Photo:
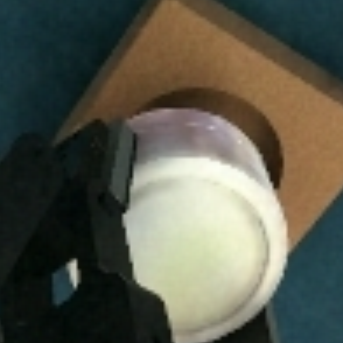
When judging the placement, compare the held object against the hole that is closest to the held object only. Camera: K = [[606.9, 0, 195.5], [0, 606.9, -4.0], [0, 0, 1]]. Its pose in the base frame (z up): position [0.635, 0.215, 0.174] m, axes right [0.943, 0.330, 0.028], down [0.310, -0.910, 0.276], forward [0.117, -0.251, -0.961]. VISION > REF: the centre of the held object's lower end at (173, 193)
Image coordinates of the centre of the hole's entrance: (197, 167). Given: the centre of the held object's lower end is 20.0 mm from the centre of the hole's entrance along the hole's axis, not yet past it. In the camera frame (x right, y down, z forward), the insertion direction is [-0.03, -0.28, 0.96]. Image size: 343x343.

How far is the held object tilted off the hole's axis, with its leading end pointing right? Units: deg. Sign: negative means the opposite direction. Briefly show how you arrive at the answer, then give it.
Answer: Leading end at (173, 193)
30 mm back along its center line: (179, 255)
If it were straight, that would be at (172, 259)
The difference has a component of 6.8 px right
At about 3.75 px/mm, that's 6.8 / 3.75 = 1.8 mm
Its tail end leans asin(1.8 / 30) = 3° that way, so its leading end points left
=> -3
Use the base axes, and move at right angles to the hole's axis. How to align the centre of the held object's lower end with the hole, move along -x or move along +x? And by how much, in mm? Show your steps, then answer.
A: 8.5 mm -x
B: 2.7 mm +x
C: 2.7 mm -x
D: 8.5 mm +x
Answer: Move right ≈ 7.9 mm, along [0.94, 0.34, 0.00]
Move to the far side ≈ 3.2 mm, along [0.34, -0.94, 0.00]
x: 7.9 × 0.94 + 3.2 × 0.34 = 8.5 mm
=> D
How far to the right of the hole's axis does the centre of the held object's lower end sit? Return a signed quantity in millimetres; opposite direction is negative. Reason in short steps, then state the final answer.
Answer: Leading end at (173, 193), hole at (197, 167)
Gap along the axis ≈ 20.0 mm
Pushed straight in, it lands at (174, 159)
Its miss has a component of 22.8 px left
Scale that way ≈ 2.88 px/mm
Offset = 22.8 / 2.88 = 7.9 mm
=> -7.9
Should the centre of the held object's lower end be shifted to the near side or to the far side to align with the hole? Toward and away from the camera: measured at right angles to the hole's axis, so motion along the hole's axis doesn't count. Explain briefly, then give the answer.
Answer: Leading end at (173, 193), hole at (197, 167)
Gap along the axis ≈ 20.0 mm
Pushed straight in, it lands at (174, 159)
Its miss has a component of 8.2 px to the near side
Scale that way ≈ 2.55 px/mm
Offset = 8.2 / 2.55 = 3.2 mm
=> far side
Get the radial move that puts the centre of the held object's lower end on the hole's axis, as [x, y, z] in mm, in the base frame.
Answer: [8.5, -0.3, 0.0]
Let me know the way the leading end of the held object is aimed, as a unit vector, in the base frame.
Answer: [-0.04, -0.06, -1.00]
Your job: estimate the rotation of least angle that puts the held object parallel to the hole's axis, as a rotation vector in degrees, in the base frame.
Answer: [3, -2, 0]
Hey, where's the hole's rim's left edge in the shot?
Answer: (110, 169)
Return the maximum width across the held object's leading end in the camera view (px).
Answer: 188 px
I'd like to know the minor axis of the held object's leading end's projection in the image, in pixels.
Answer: 166 px
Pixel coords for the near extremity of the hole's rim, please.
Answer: (195, 87)
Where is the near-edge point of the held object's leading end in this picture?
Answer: (171, 106)
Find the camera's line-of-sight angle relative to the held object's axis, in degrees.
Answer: 32°
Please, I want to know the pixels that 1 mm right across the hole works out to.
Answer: 2.9
